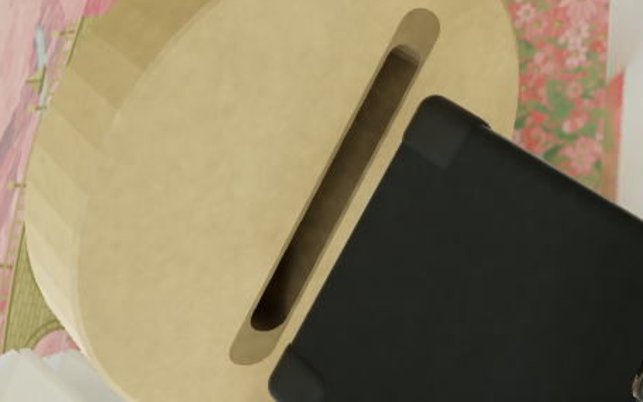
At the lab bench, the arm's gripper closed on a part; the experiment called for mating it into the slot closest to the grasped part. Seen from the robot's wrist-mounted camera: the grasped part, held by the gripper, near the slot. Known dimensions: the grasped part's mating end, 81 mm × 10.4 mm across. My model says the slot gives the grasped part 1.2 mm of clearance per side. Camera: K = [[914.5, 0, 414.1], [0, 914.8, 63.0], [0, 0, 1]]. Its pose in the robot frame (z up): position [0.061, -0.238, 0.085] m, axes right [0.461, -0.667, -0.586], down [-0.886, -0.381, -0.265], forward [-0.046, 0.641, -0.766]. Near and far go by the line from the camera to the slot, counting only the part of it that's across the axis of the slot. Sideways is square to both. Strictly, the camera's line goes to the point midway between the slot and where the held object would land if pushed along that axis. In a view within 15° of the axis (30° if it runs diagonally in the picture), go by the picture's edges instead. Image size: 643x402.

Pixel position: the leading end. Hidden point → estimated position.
(350, 240)

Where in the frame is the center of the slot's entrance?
(336, 189)

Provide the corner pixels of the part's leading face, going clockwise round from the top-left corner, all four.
(420, 90), (439, 99), (282, 385), (259, 384)

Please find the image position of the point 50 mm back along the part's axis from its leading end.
(505, 367)

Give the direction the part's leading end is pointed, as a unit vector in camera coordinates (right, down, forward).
[-0.67, -0.38, 0.64]

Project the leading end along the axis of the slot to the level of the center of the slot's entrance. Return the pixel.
(301, 200)

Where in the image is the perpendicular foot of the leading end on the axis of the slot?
(385, 227)

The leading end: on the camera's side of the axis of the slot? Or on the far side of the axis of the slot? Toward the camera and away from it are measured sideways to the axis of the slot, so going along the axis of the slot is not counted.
Camera's side

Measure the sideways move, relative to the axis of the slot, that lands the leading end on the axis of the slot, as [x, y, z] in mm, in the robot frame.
[4.9, 0.0, -9.9]

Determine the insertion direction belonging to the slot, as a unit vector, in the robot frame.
[0.00, 1.00, 0.00]

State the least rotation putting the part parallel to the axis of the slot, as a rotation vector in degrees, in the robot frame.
[0, 0, 0]

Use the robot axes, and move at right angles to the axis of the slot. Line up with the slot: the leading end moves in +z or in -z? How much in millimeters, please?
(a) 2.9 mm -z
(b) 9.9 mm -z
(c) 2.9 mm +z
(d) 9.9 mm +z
b

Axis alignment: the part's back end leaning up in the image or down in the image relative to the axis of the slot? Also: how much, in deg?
0°

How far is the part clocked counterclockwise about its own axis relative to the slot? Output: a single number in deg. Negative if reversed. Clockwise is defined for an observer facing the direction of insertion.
-1
